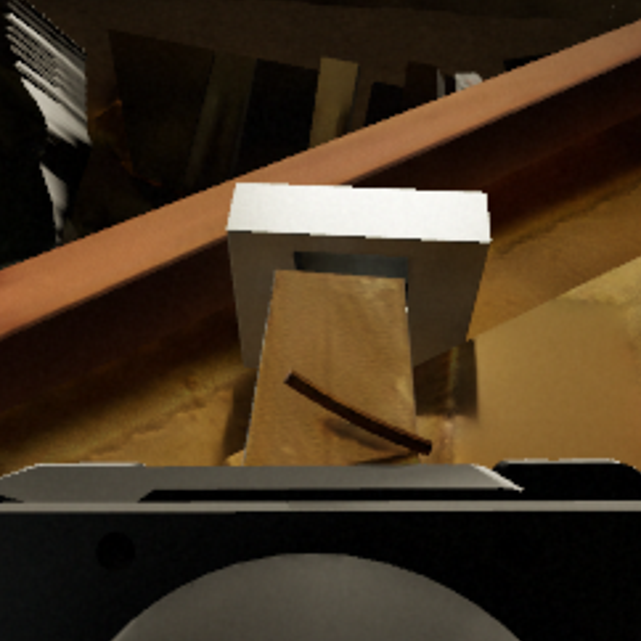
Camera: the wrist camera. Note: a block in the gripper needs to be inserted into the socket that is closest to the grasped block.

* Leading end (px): (341, 310)
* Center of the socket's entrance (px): (352, 282)
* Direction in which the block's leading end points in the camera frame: [0.11, -0.59, 0.80]
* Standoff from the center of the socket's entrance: 0.037 m
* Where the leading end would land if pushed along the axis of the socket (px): (346, 235)
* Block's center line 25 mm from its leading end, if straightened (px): (337, 369)
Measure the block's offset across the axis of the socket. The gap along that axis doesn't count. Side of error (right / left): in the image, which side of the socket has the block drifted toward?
Left
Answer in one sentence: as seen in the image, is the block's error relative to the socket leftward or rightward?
Its error is leftward.
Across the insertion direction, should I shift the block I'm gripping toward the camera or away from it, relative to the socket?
I should shift it away from the camera.
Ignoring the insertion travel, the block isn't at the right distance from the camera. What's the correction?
Move it farther from the camera.
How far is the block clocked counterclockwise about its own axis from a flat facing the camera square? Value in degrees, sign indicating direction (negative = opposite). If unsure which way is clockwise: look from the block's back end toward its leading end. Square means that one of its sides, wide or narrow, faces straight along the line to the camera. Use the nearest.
0
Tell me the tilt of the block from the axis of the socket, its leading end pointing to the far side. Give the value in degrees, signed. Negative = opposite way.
13
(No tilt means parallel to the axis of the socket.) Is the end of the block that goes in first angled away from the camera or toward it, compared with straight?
away
